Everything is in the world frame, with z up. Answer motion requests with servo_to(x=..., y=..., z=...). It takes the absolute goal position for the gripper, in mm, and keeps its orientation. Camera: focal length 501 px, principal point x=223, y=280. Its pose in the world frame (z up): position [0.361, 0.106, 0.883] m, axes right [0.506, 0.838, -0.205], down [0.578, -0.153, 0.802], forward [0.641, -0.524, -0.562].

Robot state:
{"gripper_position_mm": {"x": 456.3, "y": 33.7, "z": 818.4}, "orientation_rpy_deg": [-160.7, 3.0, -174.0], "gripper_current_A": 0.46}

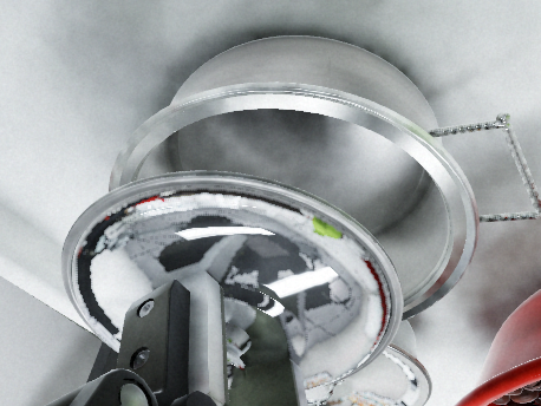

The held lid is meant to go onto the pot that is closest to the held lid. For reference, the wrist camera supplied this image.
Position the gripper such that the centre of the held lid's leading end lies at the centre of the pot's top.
servo_to(x=454.0, y=49.2, z=801.5)
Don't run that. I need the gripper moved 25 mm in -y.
servo_to(x=456.3, y=8.7, z=818.4)
